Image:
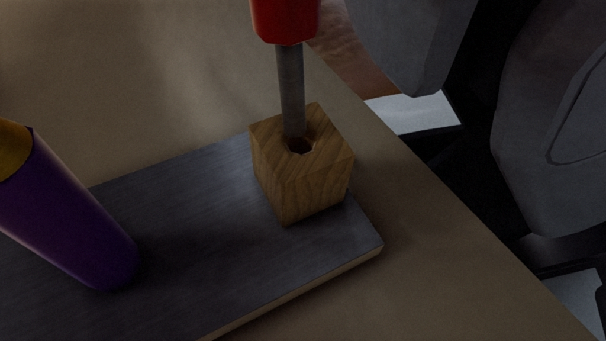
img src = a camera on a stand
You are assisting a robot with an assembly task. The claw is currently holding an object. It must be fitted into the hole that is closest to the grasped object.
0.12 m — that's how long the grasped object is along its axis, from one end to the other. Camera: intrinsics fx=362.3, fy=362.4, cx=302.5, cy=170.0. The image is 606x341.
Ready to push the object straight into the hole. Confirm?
No. Swing the object's back end 4.5° right and 6.2° towards the camera, pivoting on its lower end. Move the object 2.2 mm right and 3.2 mm towards the camera. Then slide it straight in.
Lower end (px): x=294, y=130
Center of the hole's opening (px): x=300, y=139
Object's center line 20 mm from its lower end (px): x=291, y=86
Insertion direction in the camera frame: [-0.04, 0.55, 0.83]
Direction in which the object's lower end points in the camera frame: [0.04, 0.64, 0.77]
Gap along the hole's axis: 1.1 mm
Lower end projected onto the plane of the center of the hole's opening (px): x=294, y=132
